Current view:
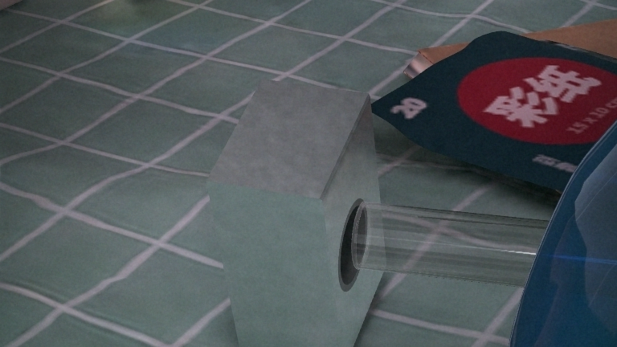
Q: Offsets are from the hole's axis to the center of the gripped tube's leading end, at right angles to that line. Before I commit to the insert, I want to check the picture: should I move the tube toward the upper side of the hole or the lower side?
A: Move it toward the lower side in the picture.
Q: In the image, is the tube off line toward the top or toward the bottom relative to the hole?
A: Toward the top
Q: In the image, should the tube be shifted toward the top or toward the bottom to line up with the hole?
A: Toward the bottom
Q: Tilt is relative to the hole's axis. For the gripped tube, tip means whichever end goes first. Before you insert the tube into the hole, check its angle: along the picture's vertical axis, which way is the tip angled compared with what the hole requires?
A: Down
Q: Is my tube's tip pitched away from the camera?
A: No.
